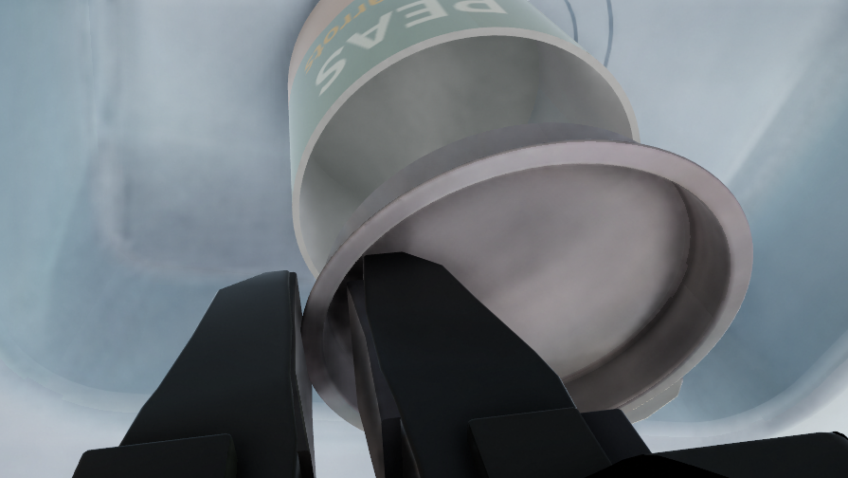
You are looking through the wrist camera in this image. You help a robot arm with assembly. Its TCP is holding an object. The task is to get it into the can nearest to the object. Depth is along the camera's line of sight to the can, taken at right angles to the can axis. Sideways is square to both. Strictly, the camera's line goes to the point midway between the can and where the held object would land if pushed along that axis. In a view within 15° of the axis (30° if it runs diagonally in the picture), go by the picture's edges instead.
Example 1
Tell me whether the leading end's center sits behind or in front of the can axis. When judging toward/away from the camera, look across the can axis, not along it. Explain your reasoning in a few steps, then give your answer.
Leading end at (504, 287), can at (467, 207)
Gap along the axis ≈ 17.5 mm
Pushed straight in, it lands at (476, 226)
Its miss has a component of 20.9 px away from the viewer
Scale that way ≈ 4.34 px/mm
Offset = 20.9 / 4.34 = 4.8 mm
Answer: Behind
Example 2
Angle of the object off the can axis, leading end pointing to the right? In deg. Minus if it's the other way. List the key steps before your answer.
Leading end at (504, 287)
10 mm back along its center line: (521, 333)
If it were straight, that would be at (523, 330)
The difference has a component of 3.1 px to the left
At about 6.79 px/mm, that's 3.1 / 6.79 = 0.5 mm
Its tail end leans asin(0.5 / 10) = 3° that way, so its leading end points to the right
Answer: +3
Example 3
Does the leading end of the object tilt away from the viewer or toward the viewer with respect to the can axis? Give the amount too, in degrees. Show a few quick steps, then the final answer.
If it were straight, the object would be seen about 45° from end-on
It's seen about 48° from end-on
Its tail end leans 48 - 45 = 3° away from the viewer, so its leading end points toward the viewer
Answer: 3° toward
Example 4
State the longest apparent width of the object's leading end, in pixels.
381
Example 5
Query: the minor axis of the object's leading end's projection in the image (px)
256
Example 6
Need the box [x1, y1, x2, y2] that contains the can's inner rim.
[299, 35, 634, 329]
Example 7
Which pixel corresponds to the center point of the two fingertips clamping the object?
(329, 337)
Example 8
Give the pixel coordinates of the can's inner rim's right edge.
(632, 131)
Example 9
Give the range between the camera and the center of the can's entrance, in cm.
11.0 cm
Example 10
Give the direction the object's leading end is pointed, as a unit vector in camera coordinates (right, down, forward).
[-0.10, -0.68, 0.73]
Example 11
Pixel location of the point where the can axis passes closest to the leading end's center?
(494, 267)
